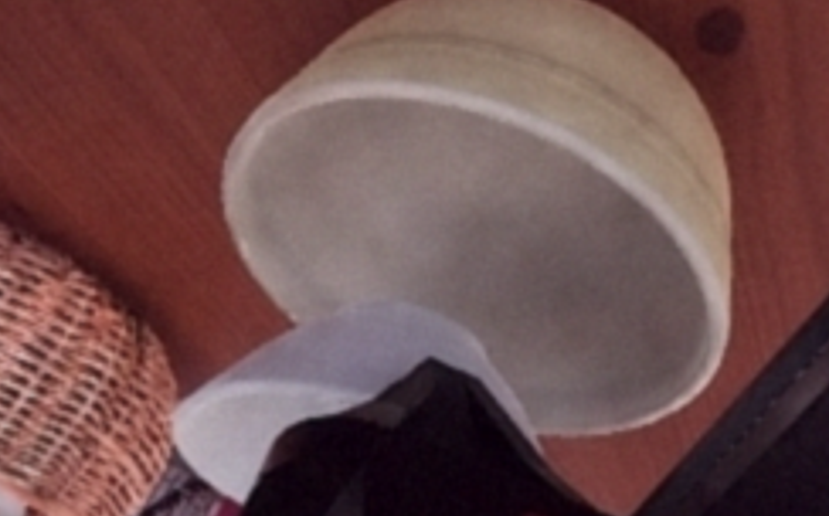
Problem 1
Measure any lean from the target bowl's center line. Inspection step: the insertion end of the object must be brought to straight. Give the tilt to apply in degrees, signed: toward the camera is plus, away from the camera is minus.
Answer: 3°

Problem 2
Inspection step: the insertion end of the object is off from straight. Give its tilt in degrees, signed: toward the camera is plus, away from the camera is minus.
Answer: -3°

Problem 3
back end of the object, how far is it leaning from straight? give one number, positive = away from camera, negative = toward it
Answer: -3°

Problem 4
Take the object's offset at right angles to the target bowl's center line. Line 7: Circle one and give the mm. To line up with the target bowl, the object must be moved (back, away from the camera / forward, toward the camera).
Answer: Forward, toward the camera, 15.7 mm

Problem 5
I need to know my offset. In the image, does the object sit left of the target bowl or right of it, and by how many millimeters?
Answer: Left of it, 3.9 mm

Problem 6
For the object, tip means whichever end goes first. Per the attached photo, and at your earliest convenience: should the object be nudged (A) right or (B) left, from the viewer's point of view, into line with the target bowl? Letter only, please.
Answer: A

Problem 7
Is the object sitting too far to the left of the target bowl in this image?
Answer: Yes

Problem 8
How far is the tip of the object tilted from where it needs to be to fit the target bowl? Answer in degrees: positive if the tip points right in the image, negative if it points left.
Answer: -8°

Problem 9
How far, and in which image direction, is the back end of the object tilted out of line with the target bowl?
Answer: 8° to the right
